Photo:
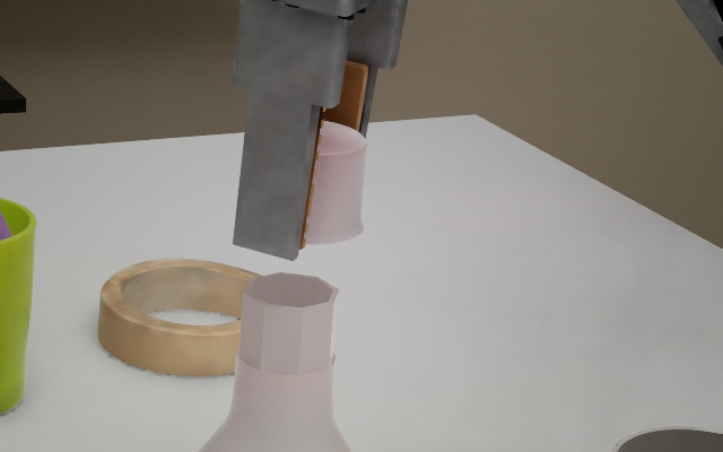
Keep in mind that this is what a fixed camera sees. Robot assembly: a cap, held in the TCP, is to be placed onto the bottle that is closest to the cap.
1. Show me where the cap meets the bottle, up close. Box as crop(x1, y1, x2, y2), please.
crop(190, 160, 400, 370)
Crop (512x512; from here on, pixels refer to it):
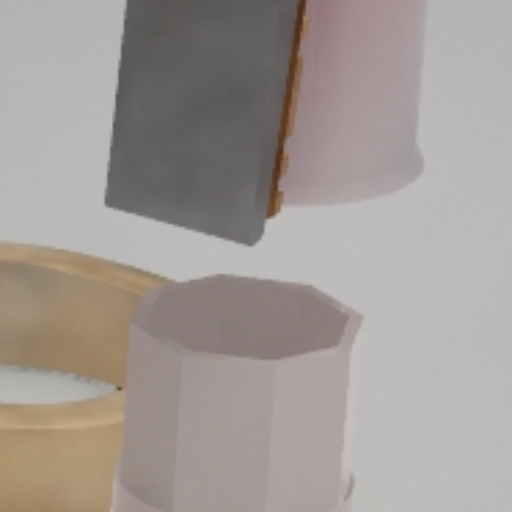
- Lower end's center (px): [267, 151]
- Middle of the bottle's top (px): [247, 319]
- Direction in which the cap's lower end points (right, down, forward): [-0.08, 0.94, 0.33]
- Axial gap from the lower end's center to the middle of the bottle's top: 19.0 mm
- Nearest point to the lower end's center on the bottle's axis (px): [259, 144]
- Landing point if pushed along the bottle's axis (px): [255, 326]
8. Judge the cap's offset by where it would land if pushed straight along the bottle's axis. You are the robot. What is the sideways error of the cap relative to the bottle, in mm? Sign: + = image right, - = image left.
+0.9 mm
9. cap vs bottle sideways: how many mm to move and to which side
0.9 mm, left
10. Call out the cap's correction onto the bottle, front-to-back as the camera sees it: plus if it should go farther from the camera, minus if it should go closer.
+1.8 mm
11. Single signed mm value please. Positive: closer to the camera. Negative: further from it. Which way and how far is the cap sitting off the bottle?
1.8
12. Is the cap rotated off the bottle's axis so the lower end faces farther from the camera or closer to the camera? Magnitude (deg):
1° closer
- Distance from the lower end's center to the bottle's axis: 2.0 mm
